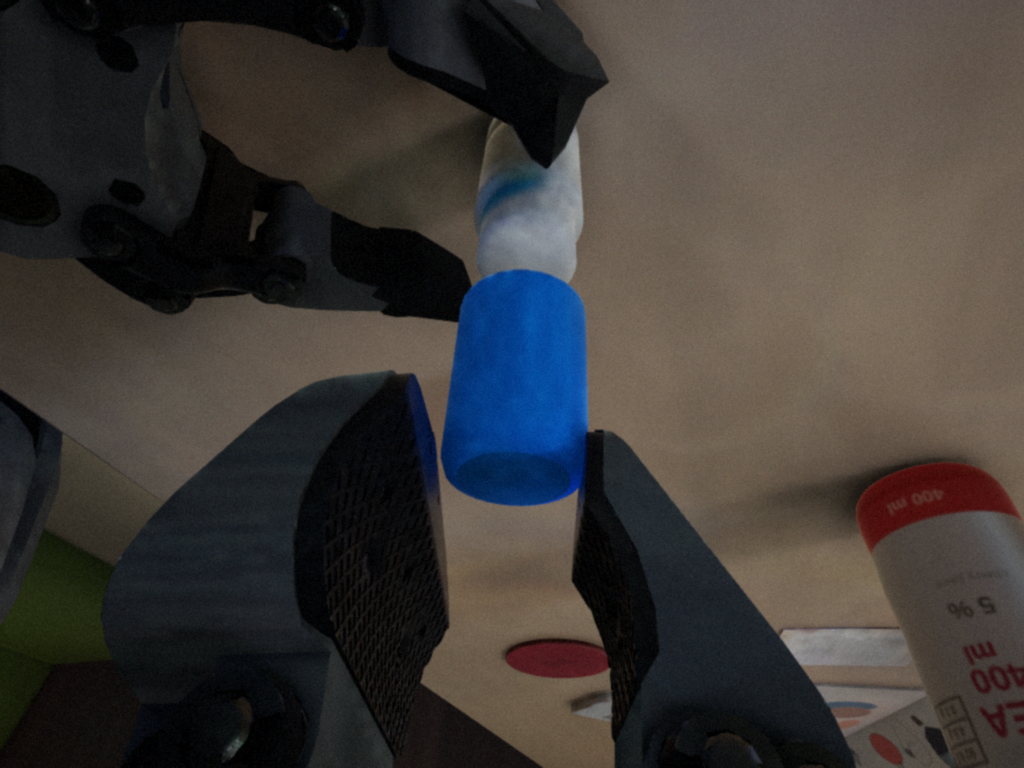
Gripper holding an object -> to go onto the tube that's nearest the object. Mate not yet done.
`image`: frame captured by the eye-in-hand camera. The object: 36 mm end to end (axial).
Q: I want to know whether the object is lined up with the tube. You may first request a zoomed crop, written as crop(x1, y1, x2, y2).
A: crop(270, 120, 740, 590)
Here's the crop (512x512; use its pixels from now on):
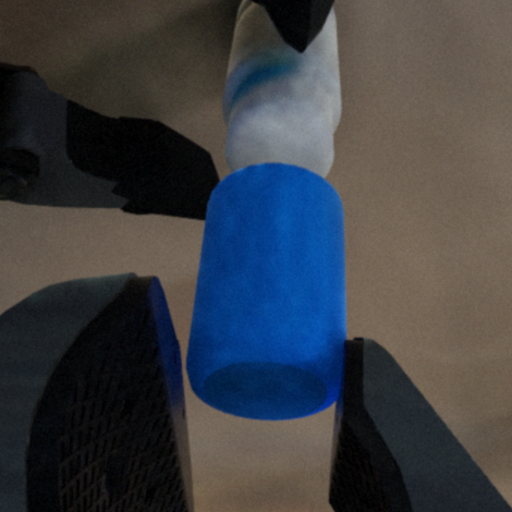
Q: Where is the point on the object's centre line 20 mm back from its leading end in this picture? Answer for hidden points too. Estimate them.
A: (270, 303)
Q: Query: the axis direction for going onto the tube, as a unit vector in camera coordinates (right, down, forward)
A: [0.05, -0.73, 0.68]
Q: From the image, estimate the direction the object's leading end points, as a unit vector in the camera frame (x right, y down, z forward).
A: [0.05, -0.80, 0.60]
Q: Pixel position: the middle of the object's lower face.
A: (275, 214)
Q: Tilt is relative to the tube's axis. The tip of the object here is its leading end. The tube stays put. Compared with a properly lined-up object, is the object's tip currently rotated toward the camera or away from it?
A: The tip is rotated 6° toward the camera.
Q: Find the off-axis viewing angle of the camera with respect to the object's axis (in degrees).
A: 46
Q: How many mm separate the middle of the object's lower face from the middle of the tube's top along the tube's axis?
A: 16.8 mm
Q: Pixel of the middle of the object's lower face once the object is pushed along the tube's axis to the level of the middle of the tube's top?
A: (278, 159)
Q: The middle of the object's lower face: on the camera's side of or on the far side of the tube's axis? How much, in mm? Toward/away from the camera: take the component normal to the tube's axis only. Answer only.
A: 0.4 mm to the far side
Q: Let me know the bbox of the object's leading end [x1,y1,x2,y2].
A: [207, 162, 343, 257]
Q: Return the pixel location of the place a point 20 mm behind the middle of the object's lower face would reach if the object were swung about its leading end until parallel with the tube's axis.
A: (270, 295)
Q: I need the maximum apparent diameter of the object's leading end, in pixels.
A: 136
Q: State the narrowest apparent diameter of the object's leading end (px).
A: 95
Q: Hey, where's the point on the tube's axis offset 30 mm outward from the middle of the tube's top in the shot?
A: (273, 264)
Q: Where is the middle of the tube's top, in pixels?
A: (278, 157)
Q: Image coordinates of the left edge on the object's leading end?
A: (207, 210)
